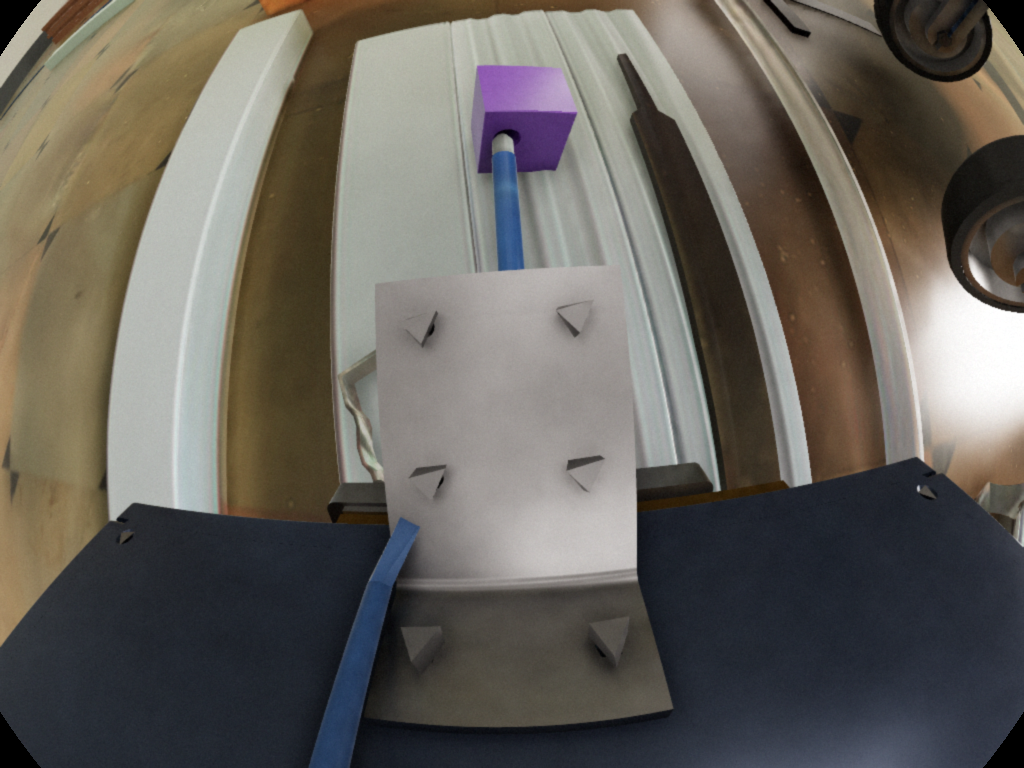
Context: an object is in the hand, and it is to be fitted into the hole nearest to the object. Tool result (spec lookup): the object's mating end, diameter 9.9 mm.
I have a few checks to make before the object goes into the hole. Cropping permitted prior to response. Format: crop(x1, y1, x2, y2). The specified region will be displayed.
crop(450, 110, 550, 210)
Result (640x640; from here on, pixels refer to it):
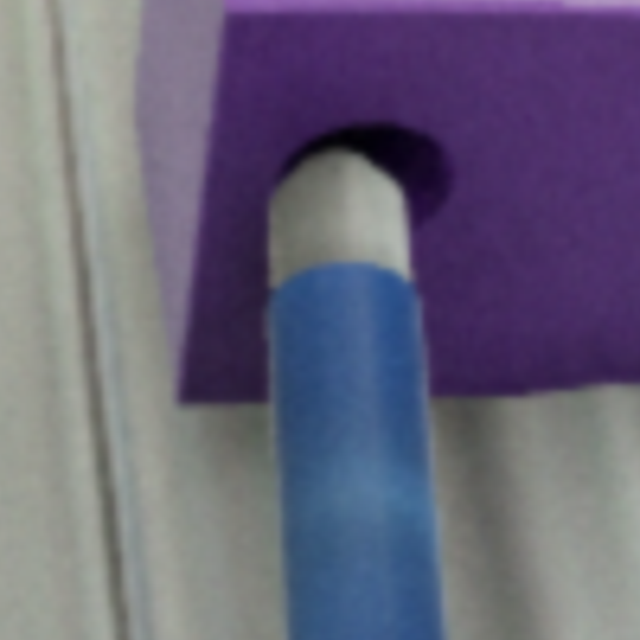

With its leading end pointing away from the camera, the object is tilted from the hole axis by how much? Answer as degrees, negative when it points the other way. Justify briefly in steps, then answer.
Leading end at x=334, y=173
30 mm back along its center line: x=359, y=529
If it were straight, that would be at x=400, y=508
The difference has a component of 15.3 px farther from the camera
At about 9.2 px/mm, that's 15.3 / 9.2 = 1.7 mm
Its back end leans asin(1.7 / 30) = 3° that way, so its leading end points closer to the camera
So: -3

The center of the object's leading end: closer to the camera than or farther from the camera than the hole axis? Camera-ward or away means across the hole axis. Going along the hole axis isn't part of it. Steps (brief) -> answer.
Leading end at x=334, y=173, hole at x=363, y=185
Gap along the axis ≈ 2.5 mm
Pushed straight in, it lands at x=329, y=148
Its miss has a component of 43.3 px closer to the camera
Scale that way ≈ 9.55 px/mm
Offset = 43.3 / 9.55 = 4.5 mm
So: closer

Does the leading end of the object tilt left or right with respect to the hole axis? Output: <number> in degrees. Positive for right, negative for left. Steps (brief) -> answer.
Leading end at x=334, y=173
30 mm back along its center line: x=359, y=529
If it were straight, that would be at x=400, y=508
The difference has a component of 45.0 px left
At about 16.12 px/mm, that's 45.0 / 16.12 = 2.8 mm
Its back end leans asin(2.8 / 30) = 5° that way, so its leading end points right
So: 5
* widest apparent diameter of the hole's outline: 187 px
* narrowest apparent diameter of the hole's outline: 119 px
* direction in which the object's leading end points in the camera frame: [-0.06, -0.99, 0.11]
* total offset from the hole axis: 4.9 mm
